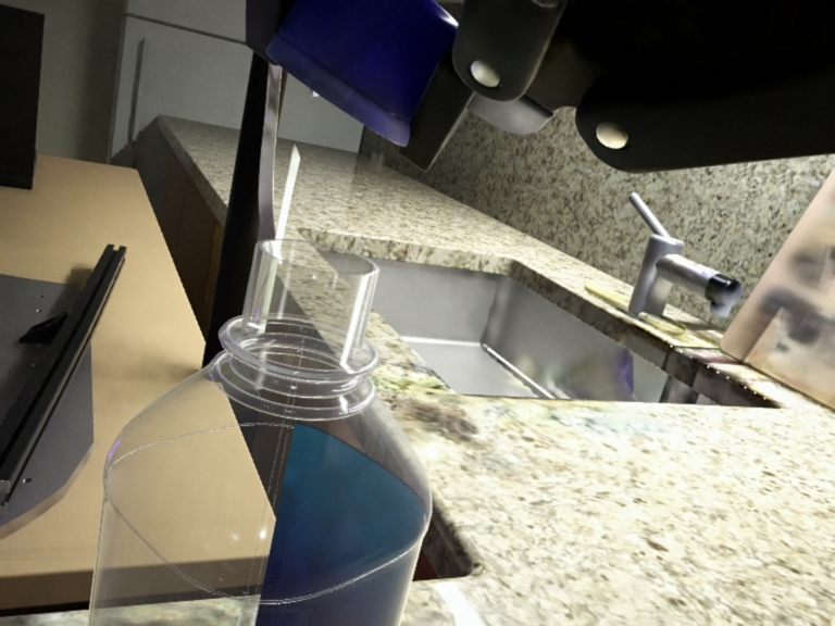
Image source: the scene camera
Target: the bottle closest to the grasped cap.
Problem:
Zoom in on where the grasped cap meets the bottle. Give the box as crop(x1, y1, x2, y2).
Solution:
crop(50, 0, 470, 420)
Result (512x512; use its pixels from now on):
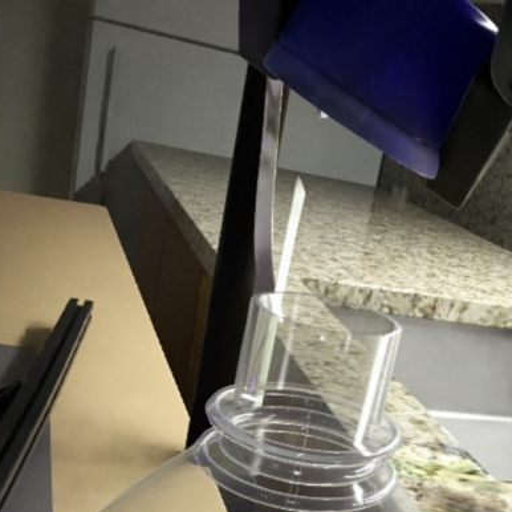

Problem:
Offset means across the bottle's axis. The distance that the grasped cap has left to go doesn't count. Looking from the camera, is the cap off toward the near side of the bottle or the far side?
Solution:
Near side
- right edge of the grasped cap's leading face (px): [433, 178]
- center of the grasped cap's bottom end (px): [350, 122]
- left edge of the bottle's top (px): [250, 297]
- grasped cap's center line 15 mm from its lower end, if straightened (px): [370, 20]

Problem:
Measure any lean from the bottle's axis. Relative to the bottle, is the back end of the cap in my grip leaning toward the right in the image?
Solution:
Yes
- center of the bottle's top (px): [327, 313]
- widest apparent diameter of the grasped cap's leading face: 207 px
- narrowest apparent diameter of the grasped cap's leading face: 14 px
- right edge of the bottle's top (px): [402, 328]
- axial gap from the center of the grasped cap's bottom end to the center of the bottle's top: 31 mm

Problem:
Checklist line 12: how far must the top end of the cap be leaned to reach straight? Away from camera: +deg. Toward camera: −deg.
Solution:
2°
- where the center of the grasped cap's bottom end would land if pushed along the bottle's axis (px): [314, 313]
